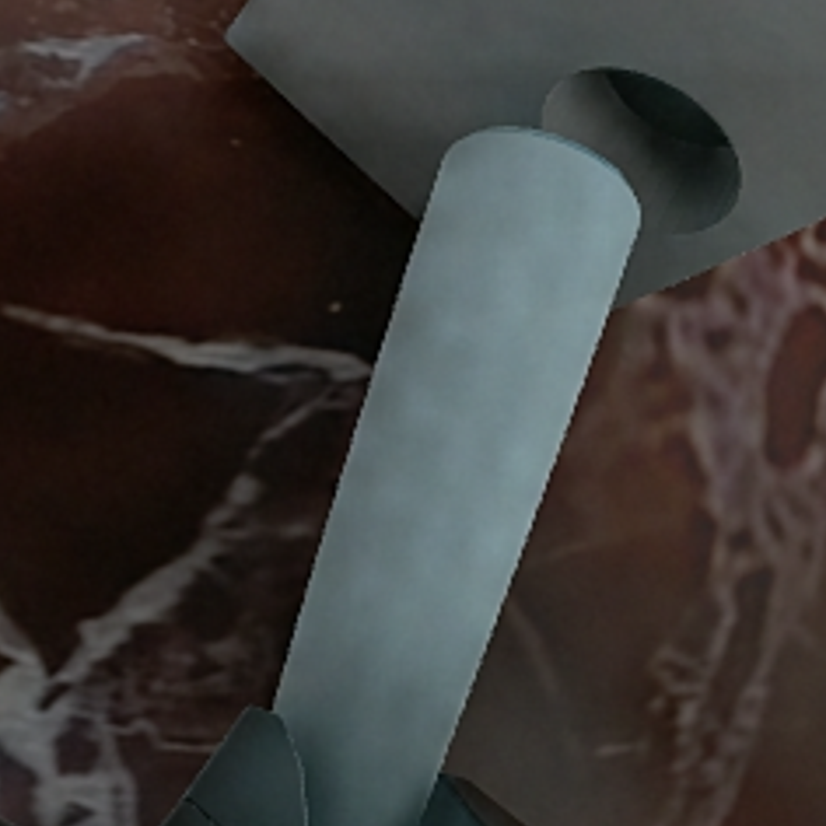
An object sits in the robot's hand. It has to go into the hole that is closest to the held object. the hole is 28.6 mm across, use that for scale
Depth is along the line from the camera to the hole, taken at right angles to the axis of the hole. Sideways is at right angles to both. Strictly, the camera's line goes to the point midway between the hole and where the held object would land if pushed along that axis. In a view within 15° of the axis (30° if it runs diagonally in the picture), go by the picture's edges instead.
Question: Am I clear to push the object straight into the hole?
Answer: No. Swing the object's tail end 12° to the left and 7° nearer to the camera, pivoting on its leading end. Move the object 8.8 mm to the right and 8.9 mm nearer to the camera. Then guide it straight in.
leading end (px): [546, 176]
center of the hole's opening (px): [638, 155]
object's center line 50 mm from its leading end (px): [427, 524]
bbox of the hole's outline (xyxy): [540, 67, 740, 233]
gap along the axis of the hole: 4.3 mm
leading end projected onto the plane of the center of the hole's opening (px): [560, 155]
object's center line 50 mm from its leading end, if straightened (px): [350, 471]
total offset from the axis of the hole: 12.5 mm
